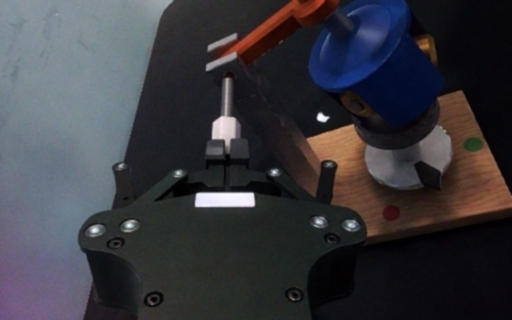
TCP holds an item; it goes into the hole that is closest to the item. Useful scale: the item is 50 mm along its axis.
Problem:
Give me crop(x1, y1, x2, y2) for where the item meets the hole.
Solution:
crop(170, 40, 270, 140)
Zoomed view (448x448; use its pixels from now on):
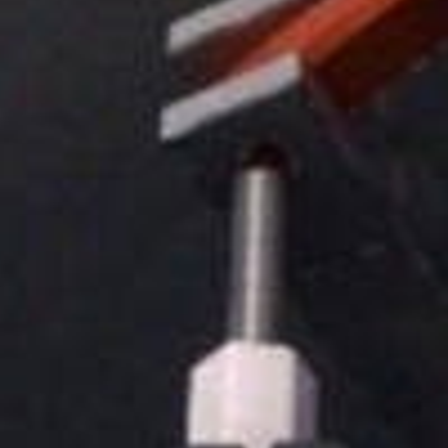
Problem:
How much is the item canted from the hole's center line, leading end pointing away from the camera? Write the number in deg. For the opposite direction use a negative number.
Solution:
-7
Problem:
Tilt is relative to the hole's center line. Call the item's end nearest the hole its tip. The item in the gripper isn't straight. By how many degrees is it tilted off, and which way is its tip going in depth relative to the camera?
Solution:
7°, tip toward the camera
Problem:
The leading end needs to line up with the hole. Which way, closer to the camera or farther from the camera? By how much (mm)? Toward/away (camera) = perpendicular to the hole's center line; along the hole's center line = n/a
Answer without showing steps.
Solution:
5.3 mm farther
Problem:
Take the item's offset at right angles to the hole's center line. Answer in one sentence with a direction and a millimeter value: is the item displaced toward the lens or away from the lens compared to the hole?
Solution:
It is displaced 5.3 mm toward the lens.
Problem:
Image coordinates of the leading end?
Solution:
(261, 180)
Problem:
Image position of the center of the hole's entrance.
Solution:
(268, 164)
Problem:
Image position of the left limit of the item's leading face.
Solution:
(236, 179)
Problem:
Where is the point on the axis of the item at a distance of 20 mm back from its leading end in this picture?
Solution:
(256, 314)
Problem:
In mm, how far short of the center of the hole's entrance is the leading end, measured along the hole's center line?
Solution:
8.6 mm
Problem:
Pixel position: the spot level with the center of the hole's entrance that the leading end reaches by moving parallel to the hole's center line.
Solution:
(263, 131)
